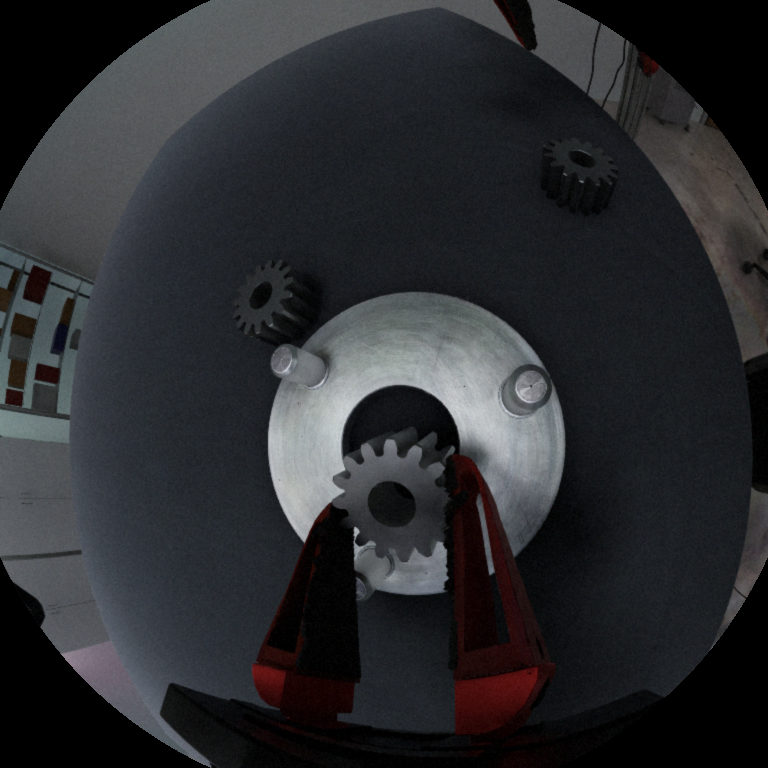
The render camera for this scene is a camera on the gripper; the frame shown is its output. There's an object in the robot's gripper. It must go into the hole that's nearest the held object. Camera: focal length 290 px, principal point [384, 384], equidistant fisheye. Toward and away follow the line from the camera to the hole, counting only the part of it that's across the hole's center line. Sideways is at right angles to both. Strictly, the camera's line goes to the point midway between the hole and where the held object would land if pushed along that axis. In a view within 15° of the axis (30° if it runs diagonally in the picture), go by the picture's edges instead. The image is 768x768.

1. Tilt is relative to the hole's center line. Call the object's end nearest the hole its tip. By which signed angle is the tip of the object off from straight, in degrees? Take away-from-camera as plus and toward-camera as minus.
-5°
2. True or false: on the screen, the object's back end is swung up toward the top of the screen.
False
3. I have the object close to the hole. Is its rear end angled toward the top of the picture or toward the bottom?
Bottom
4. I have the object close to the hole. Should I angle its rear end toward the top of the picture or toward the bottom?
Top
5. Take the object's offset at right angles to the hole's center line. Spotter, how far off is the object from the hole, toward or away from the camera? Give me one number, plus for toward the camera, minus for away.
+2 mm
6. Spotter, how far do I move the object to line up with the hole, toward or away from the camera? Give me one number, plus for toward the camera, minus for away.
-2 mm
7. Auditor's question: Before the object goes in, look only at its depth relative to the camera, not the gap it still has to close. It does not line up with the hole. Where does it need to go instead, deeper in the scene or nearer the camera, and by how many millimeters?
Deeper in the scene, 2 mm
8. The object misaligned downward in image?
Yes
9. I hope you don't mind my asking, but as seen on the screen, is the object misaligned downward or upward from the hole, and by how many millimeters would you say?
Downward, 15 mm
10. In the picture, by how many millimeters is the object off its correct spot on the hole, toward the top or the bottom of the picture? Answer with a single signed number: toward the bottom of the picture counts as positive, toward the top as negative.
+15 mm
